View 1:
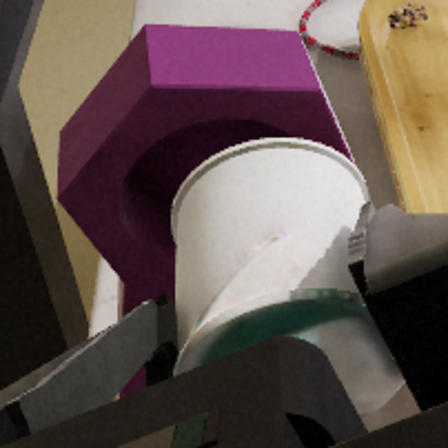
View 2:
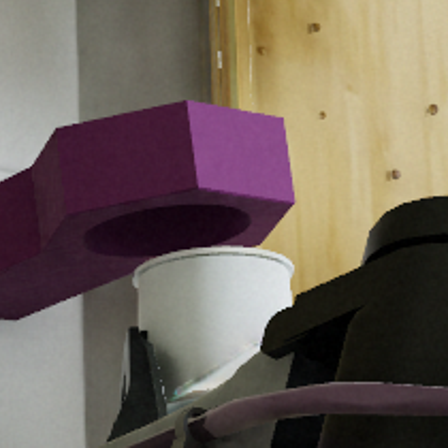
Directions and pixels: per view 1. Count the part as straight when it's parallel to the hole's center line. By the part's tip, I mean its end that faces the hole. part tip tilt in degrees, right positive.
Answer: 4
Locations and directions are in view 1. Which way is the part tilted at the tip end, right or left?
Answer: Right
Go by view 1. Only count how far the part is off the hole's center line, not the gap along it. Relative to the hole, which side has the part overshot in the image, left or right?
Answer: Right
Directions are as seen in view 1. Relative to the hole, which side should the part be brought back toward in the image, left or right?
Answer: Left
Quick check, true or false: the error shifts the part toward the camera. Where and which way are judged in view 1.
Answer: True
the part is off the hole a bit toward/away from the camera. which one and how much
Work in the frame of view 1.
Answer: toward, 4.7 mm
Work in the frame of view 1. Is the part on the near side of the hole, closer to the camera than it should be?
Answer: Yes
